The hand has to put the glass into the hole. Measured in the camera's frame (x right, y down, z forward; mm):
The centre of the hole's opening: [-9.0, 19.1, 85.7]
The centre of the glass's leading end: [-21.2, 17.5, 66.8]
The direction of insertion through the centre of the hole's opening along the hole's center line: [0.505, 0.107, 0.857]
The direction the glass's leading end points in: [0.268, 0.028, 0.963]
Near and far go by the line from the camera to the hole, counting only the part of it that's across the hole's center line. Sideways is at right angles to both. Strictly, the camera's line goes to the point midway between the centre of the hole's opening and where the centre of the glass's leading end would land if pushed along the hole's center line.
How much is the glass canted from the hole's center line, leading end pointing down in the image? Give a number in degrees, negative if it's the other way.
-8

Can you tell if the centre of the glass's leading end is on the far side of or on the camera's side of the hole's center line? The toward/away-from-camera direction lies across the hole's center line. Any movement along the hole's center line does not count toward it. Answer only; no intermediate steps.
Far side

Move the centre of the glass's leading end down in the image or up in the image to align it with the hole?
Up

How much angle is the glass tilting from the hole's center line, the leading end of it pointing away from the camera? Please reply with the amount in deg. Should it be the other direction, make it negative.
14
